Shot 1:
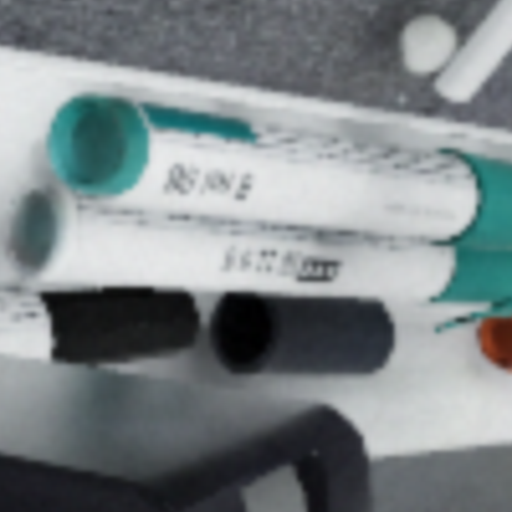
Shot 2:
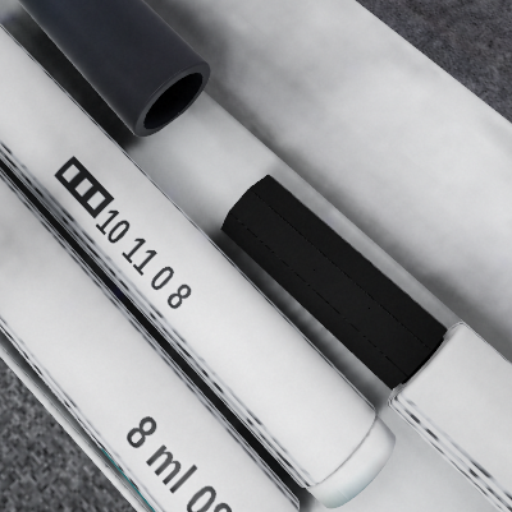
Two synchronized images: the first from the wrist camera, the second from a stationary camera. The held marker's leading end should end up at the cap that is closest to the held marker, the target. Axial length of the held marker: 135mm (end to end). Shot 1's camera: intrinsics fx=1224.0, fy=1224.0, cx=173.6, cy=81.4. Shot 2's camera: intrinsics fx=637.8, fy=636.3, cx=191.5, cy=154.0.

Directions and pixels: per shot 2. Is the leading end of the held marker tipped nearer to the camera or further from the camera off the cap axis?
further
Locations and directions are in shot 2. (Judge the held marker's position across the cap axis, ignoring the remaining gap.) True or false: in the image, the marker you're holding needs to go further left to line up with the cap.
False
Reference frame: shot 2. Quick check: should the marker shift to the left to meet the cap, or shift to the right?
It should shift to the right.
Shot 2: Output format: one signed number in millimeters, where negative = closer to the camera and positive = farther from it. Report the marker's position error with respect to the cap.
-4.1
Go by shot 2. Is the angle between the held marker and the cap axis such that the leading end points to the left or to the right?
left
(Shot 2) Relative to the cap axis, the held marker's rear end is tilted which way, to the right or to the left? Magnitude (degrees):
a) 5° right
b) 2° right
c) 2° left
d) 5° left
a
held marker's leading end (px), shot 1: [173, 318]
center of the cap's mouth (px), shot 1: [244, 327]
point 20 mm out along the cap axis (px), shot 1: [175, 322]
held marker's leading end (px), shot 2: [247, 203]
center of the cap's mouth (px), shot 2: [172, 100]
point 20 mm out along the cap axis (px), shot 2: [241, 173]
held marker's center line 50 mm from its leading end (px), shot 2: [485, 418]
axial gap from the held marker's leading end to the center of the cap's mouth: 25.5 mm
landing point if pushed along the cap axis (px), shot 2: [156, 105]
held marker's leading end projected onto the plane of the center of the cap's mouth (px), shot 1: [262, 324]
